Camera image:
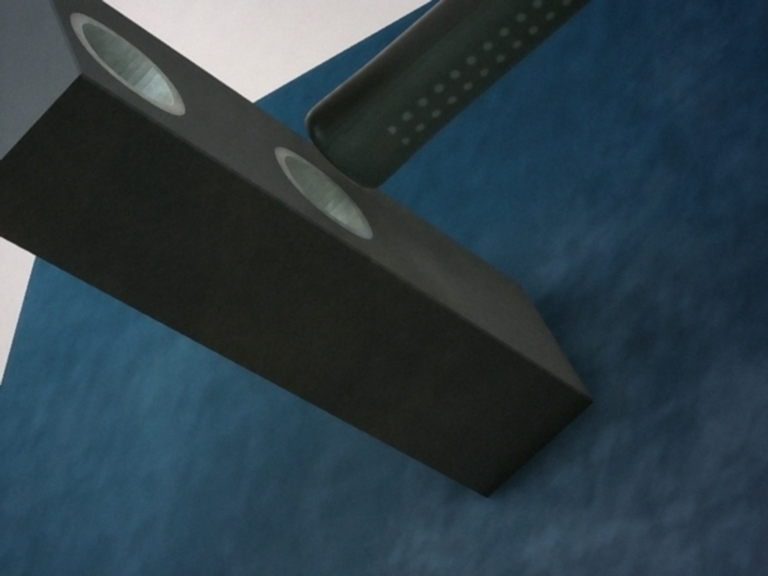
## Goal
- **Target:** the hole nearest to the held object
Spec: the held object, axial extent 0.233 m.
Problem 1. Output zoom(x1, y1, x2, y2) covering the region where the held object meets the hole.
zoom(220, 0, 620, 400)
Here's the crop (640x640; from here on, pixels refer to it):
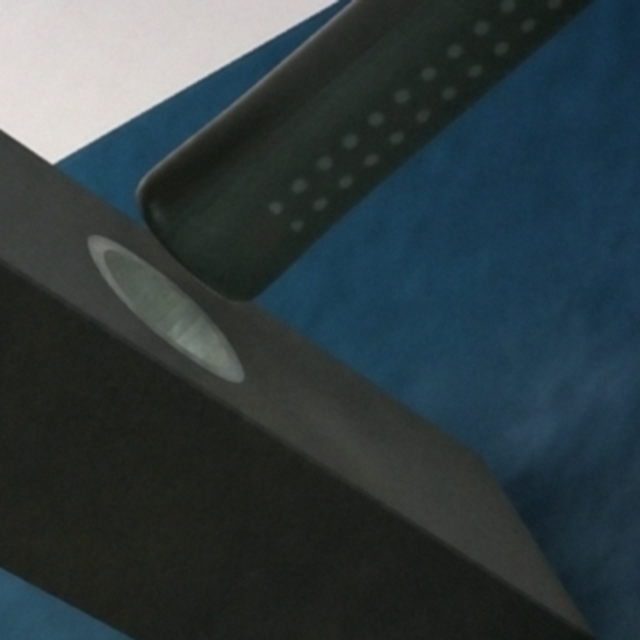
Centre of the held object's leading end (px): (184, 250)
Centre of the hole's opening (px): (166, 308)
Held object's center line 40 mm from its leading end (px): (402, 63)
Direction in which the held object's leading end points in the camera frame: [-0.74, 0.62, 0.26]
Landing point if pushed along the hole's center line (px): (145, 290)
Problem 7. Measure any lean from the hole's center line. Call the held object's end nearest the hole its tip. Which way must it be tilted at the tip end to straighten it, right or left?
right
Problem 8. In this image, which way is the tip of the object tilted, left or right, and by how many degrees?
Left, 4 degrees
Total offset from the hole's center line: 4.1 mm
